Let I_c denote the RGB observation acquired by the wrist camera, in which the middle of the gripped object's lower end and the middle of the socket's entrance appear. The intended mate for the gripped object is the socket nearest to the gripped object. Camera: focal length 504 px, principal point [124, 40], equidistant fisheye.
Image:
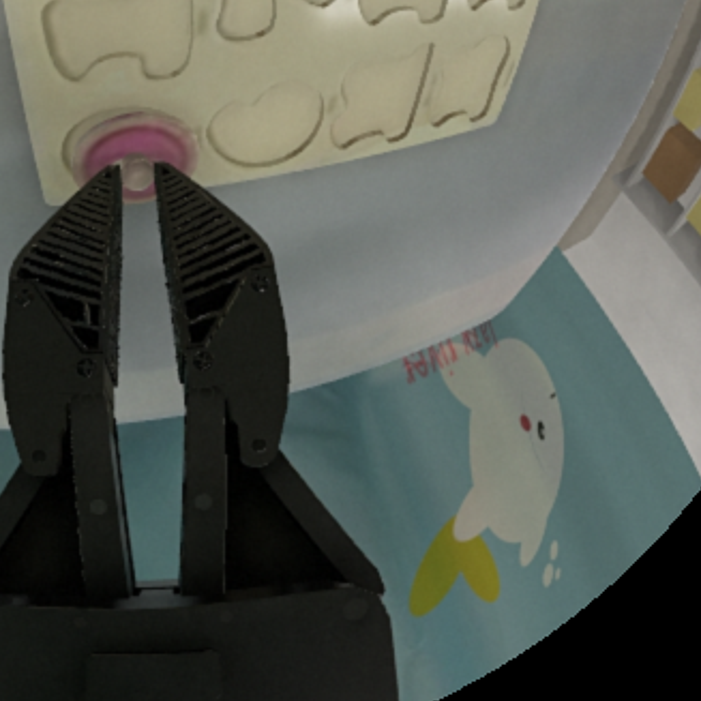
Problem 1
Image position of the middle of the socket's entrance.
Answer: [124, 151]

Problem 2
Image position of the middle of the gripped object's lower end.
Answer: [135, 159]

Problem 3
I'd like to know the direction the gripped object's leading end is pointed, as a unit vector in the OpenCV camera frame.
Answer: [-0.14, -0.44, 0.89]

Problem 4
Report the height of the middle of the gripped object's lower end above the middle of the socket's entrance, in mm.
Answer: 5 mm

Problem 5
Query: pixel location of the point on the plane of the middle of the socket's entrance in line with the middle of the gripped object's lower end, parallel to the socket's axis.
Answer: [133, 149]

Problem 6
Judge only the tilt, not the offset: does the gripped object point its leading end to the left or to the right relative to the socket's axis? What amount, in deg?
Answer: Left, 2°

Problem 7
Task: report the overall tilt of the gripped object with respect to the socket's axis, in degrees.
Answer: 4°
